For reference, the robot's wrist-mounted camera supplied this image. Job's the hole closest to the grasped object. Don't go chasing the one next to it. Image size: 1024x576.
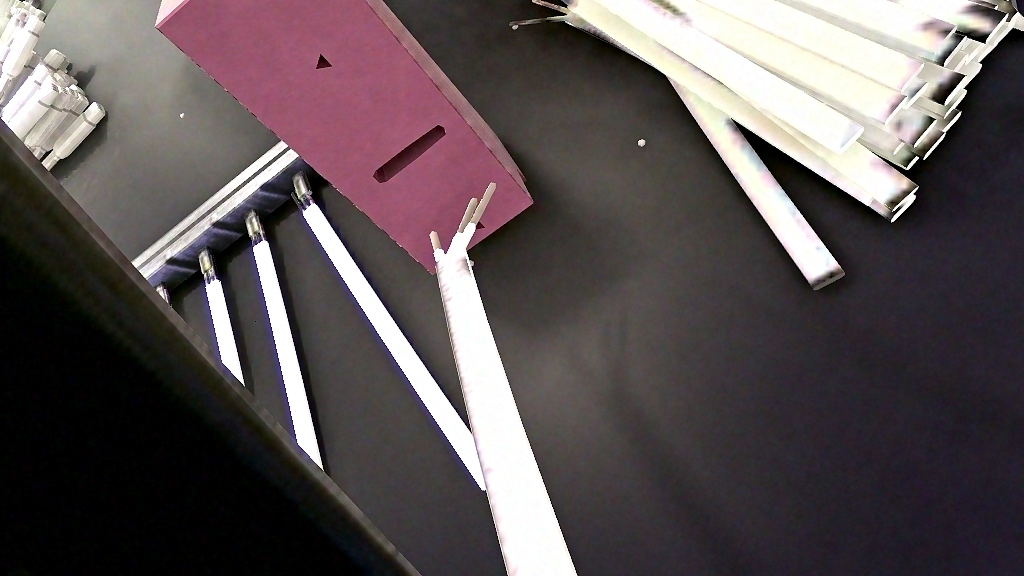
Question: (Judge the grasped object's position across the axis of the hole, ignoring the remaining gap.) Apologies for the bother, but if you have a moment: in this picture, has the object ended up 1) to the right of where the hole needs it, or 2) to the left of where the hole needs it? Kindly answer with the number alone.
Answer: 1

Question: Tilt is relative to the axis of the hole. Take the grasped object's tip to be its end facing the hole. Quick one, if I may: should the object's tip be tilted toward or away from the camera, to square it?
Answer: Toward

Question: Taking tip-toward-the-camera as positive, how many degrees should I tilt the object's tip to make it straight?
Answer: 14 degrees

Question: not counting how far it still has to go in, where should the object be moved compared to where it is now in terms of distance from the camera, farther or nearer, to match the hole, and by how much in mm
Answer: nearer, 7 mm

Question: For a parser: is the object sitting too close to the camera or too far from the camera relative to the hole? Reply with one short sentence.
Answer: It is too far from the camera.

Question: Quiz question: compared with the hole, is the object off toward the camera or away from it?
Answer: Away from it
